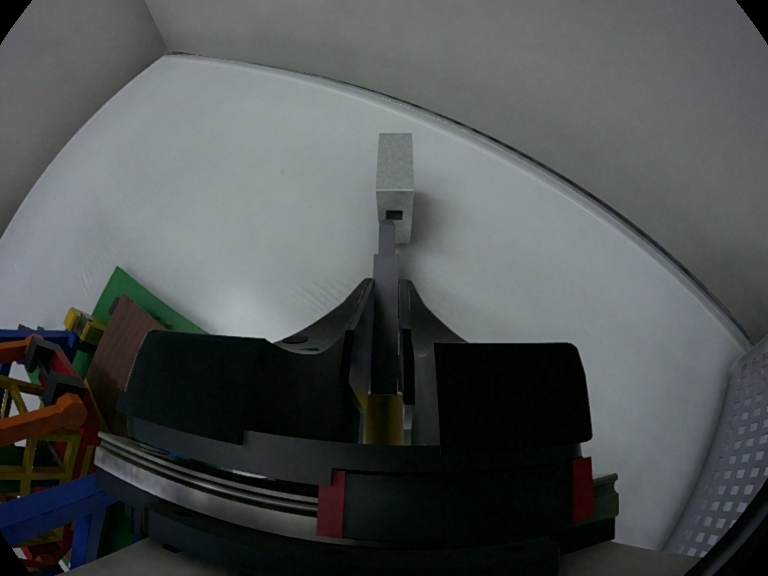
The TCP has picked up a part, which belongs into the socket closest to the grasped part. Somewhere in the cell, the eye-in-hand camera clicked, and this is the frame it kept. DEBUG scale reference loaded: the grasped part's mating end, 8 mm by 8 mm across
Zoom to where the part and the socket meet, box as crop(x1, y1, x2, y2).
crop(320, 180, 420, 280)
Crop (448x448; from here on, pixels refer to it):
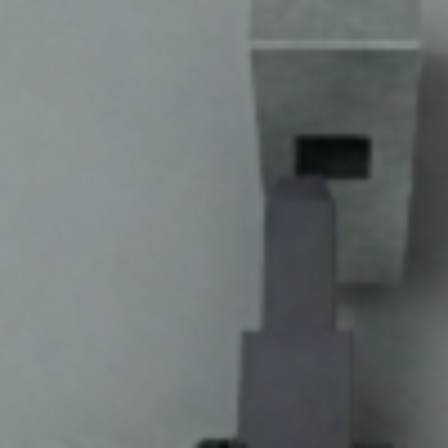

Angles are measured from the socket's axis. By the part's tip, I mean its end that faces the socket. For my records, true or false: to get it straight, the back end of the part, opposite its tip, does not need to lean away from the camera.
True

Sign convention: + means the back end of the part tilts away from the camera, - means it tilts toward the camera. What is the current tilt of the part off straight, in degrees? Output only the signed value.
+7.6

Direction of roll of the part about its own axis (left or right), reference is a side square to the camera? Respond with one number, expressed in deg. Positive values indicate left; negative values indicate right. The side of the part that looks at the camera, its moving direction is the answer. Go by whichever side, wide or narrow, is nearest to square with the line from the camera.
3.2

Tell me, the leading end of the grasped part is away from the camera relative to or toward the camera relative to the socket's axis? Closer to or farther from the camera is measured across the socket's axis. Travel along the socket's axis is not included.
Away

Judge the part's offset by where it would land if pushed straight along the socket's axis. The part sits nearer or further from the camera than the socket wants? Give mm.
Further, 3 mm.

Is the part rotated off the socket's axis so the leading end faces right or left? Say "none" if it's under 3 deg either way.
none
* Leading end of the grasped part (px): [302, 184]
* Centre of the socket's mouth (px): [332, 158]
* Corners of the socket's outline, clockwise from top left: [292, 135], [372, 136], [370, 180], [294, 179]
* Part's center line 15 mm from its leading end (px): [300, 305]
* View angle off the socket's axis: 55.2 deg
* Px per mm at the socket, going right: 8.8
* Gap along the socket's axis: 2 mm
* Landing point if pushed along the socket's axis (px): [302, 172]
